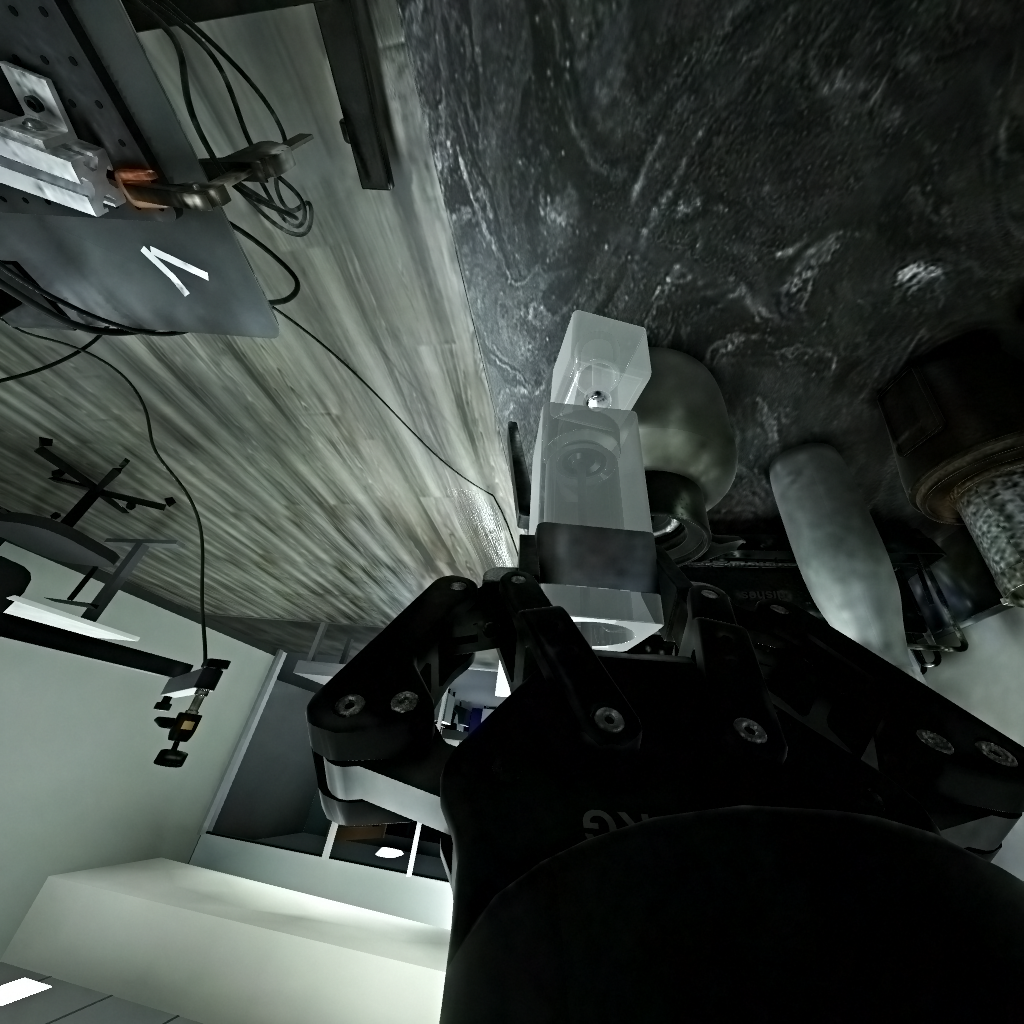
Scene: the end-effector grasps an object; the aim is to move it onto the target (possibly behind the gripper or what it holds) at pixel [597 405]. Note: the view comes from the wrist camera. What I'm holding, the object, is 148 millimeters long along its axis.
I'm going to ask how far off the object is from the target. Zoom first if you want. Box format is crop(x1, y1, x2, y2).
crop(480, 340, 650, 510)
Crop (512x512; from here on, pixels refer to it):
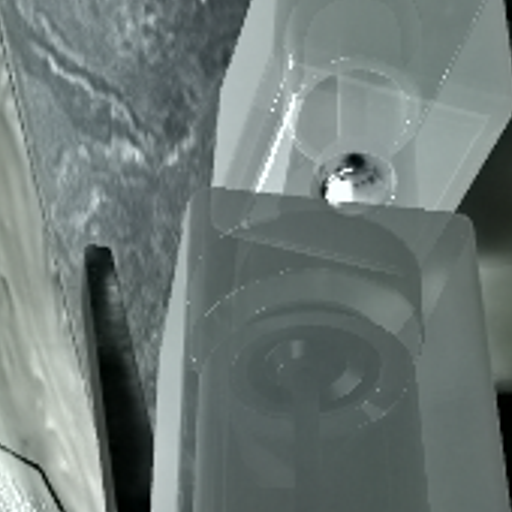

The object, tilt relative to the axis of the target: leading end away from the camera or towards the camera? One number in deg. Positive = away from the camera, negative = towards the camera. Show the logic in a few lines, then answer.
If it were straight, the object would be seen about 45° from end-on
It's seen about 48° from end-on
Its rear end leans 48 - 45 = 3° away from the camera, so its leading end points towards the camera
Final answer: -3

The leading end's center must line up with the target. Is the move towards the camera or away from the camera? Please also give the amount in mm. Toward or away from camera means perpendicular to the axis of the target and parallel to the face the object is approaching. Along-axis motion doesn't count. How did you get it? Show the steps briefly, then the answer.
Leading end at (303, 294), target at (353, 196)
Gap along the axis ≈ 28.2 mm
Pushed straight on, it lands at (305, 189)
Its miss has a component of 9.3 px towards the camera
Scale that way ≈ 4.12 px/mm
Offset = 9.3 / 4.12 = 2.3 mm
Final answer: away, 2.3 mm

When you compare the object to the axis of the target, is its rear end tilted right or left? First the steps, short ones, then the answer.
Leading end at (303, 294)
30 mm back along its center line: (307, 431)
If it were straight, that would be at (299, 425)
The difference has a component of 7.0 px right
At about 6.14 px/mm, that's 7.0 / 6.14 = 1.1 mm
Its rear end leans asin(1.1 / 30) = 2° that way, so its leading end points left
Final answer: right

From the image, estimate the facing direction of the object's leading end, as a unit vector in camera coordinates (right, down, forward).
[0.07, -0.85, 0.52]

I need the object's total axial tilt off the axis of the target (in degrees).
4°
